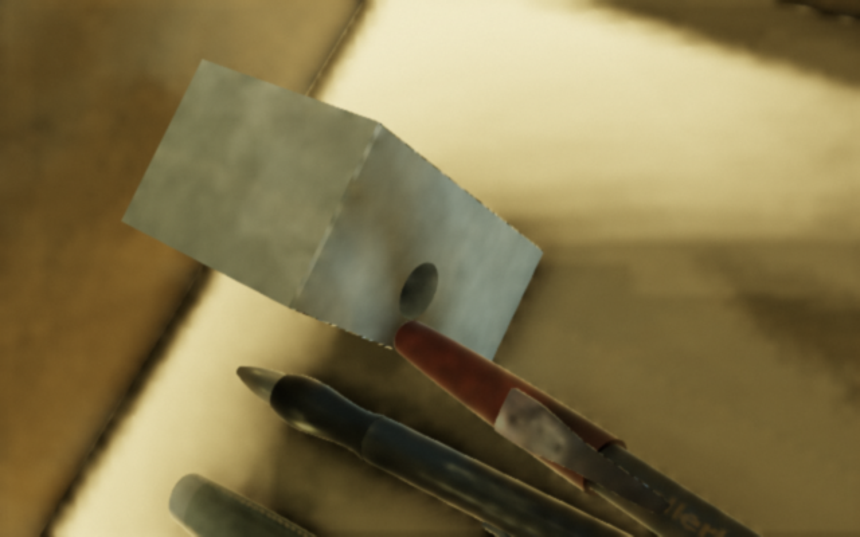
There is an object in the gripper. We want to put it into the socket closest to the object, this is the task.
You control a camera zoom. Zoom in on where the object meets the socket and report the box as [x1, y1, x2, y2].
[310, 150, 550, 390]
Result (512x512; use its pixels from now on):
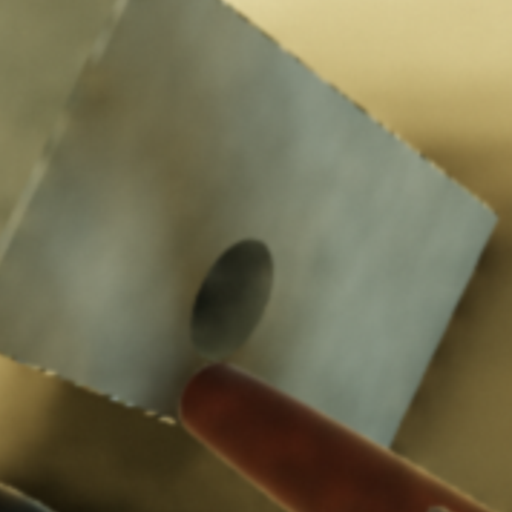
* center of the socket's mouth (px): [232, 300]
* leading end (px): [207, 395]
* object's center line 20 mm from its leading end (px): [341, 483]
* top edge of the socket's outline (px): [261, 241]
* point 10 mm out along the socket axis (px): [312, 336]
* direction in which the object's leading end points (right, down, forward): [-0.62, -0.35, 0.70]
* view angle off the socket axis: 58 deg
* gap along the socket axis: 4 mm
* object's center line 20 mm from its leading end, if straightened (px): [374, 477]
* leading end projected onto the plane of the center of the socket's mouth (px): [176, 380]
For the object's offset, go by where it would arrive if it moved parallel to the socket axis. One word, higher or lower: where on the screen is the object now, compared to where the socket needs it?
lower
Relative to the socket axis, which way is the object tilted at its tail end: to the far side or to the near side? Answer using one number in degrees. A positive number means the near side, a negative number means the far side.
13
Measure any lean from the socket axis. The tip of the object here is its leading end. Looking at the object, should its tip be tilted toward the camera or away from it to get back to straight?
toward
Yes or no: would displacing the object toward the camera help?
No
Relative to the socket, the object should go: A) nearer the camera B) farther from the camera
B
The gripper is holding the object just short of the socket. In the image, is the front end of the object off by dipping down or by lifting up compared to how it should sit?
up
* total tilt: 14 deg
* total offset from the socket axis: 10 mm
